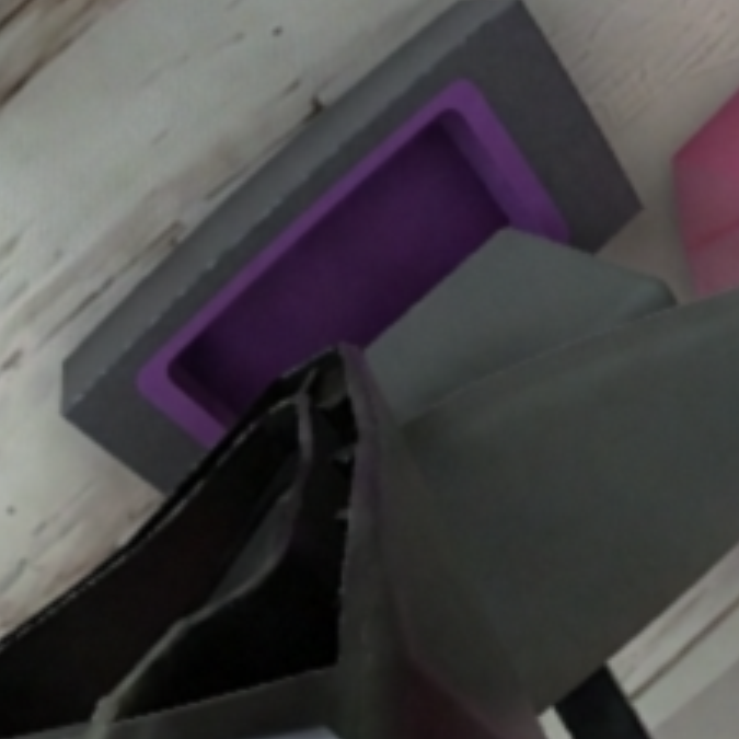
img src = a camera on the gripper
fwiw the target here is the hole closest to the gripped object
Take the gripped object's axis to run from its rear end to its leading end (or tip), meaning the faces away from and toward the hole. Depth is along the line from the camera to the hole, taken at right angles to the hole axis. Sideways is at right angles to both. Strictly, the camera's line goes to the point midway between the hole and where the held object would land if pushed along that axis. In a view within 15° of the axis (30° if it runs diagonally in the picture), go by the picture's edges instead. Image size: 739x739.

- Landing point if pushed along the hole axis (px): [410, 386]
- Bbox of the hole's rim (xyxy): [159, 101, 551, 485]
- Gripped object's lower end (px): [423, 400]
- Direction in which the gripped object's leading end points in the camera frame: [-0.31, -0.32, 0.90]

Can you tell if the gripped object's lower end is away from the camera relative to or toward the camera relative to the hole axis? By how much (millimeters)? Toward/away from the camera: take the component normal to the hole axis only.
21 mm away
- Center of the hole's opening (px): [367, 302]

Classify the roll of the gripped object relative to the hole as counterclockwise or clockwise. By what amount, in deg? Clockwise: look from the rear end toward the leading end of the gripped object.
2° clockwise

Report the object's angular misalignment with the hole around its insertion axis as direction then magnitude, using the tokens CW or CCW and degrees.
CW 2
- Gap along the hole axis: 7 mm
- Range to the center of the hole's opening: 14.7 cm

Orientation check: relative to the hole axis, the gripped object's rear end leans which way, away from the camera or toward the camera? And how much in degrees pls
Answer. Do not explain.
7° toward

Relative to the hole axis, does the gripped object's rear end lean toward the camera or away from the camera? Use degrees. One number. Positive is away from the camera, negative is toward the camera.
-7
